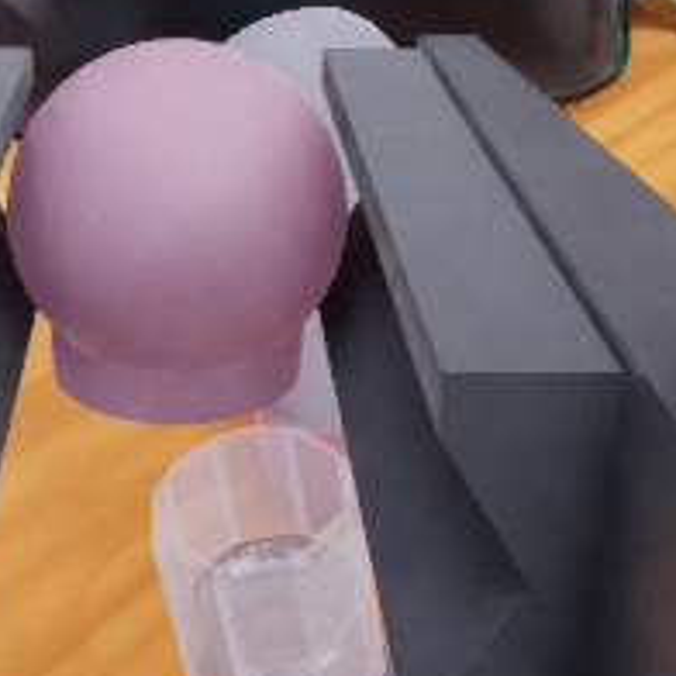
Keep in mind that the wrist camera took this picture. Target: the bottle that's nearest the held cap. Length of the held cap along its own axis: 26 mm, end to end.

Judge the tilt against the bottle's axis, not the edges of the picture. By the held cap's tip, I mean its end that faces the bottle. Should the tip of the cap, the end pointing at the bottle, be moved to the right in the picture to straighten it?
Yes
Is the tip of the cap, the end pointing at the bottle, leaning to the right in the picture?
No
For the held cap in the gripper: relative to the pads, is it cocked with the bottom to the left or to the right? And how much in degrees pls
0°
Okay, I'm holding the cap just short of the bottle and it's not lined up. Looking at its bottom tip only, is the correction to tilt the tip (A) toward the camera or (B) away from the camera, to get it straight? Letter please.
B
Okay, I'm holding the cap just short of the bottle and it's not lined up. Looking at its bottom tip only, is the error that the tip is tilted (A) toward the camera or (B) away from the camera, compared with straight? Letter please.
A
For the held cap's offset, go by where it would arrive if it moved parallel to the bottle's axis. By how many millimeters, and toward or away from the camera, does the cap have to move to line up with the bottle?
1.1 mm away from the camera.
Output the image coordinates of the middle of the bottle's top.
(252,494)
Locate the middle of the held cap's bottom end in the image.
(177,364)
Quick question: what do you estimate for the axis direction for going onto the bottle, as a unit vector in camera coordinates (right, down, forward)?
[0.17, 0.84, 0.51]
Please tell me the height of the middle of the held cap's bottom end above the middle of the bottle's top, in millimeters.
16.3 mm
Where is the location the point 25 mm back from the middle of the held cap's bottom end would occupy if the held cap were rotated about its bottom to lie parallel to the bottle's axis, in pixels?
(112,86)
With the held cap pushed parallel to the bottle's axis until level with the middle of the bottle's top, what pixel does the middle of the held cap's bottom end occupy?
(211,513)
